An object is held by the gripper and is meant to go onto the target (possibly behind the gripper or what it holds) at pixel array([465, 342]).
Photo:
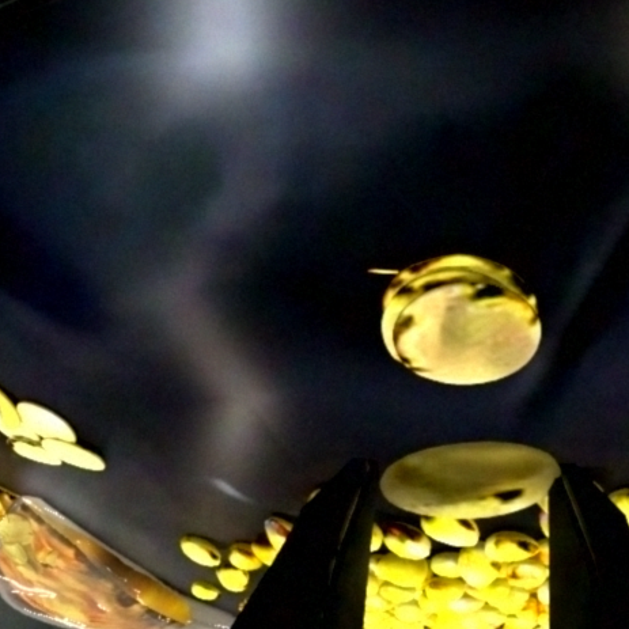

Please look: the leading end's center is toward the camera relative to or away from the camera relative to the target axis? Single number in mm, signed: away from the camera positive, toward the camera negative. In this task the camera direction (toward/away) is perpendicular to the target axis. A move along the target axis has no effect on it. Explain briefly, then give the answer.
Leading end at (470, 476), target at (465, 342)
Gap along the axis ≈ 33.4 mm
Pushed straight on, it lands at (467, 341)
Its miss has a component of 1.1 px toward the camera
Scale that way ≈ 2.98 px/mm
Offset = 1.1 / 2.98 = 0.4 mm
Answer: -0.4
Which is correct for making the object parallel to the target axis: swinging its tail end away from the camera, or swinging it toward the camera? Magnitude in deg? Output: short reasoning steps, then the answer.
If it were straight, the object would be seen about 64° from end-on
It's seen about 67° from end-on
Its tail end leans 67 - 64 = 3° away from the camera, so its leading end points toward the camera
Answer: toward, 3°
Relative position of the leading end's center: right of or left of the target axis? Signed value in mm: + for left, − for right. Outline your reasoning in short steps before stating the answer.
Leading end at (470, 476), target at (465, 342)
Gap along the axis ≈ 33.4 mm
Pushed straight on, it lands at (467, 341)
Its miss has a component of 1.6 px right
Scale that way ≈ 4.44 px/mm
Offset = 1.6 / 4.44 = 0.4 mm
Answer: -0.4
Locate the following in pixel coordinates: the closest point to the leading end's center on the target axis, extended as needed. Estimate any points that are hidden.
(468, 477)
